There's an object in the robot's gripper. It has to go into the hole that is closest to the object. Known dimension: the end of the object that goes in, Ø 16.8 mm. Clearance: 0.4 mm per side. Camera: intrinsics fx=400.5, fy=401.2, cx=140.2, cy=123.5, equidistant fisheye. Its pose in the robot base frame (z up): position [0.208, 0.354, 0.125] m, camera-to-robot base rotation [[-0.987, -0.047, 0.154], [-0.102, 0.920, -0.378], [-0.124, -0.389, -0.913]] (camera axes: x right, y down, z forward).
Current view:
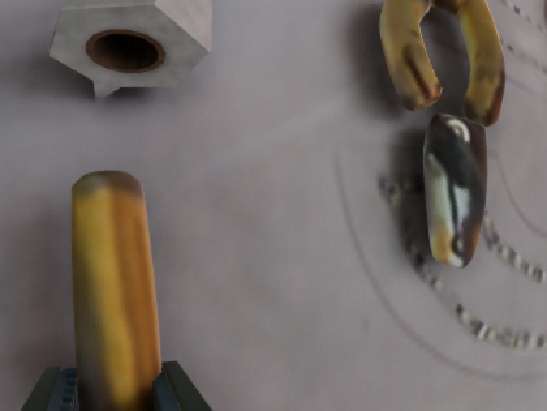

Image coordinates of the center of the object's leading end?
(108, 175)
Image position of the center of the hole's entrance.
(125, 52)
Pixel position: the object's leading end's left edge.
(77, 175)
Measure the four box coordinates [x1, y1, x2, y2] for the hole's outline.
[92, 33, 158, 69]
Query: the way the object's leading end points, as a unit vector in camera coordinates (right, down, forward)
[-0.03, -0.94, 0.35]
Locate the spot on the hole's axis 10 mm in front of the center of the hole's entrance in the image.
(120, 86)
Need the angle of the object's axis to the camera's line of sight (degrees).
77
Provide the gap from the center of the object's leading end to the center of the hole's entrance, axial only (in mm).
33.5
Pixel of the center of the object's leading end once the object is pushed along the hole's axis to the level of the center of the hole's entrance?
(125, 47)
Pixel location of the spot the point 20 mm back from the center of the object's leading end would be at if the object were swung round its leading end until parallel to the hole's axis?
(96, 264)
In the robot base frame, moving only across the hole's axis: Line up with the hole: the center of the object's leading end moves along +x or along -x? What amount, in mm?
0.5 mm +x
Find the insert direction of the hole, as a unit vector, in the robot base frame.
[0.00, -1.00, 0.00]
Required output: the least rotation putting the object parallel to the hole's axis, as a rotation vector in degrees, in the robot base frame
[3, 0, -7]
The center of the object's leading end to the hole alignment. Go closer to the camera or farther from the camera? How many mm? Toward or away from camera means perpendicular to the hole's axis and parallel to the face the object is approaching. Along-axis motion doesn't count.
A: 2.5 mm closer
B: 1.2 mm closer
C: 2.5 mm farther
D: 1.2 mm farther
C
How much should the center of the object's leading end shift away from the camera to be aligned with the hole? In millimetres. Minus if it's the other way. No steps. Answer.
2.5
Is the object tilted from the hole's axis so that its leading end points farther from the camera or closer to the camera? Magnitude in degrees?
1° closer
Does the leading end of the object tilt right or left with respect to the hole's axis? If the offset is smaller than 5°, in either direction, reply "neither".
Left
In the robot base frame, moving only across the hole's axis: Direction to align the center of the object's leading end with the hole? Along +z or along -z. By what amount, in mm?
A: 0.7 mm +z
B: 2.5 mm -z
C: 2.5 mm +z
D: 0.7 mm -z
B
